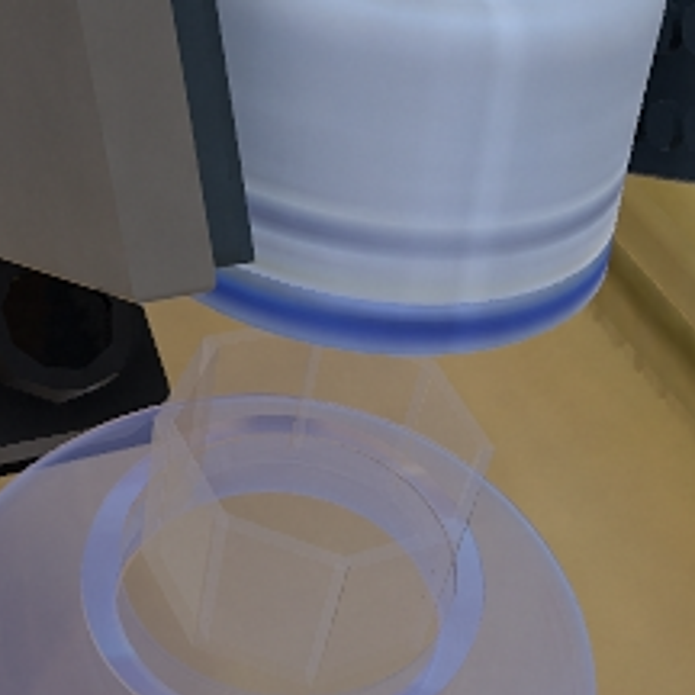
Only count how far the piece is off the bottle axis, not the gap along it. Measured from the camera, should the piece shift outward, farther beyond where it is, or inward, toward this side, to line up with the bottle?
Outward

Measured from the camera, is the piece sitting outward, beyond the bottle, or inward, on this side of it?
Inward

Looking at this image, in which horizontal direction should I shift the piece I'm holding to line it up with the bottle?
To the right.

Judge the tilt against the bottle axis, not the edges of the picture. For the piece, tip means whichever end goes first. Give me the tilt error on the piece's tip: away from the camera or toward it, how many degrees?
Toward the camera, 8°

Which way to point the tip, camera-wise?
Away from the camera.

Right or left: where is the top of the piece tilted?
left

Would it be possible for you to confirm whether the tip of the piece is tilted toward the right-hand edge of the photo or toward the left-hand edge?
It is tilted toward the right-hand edge.
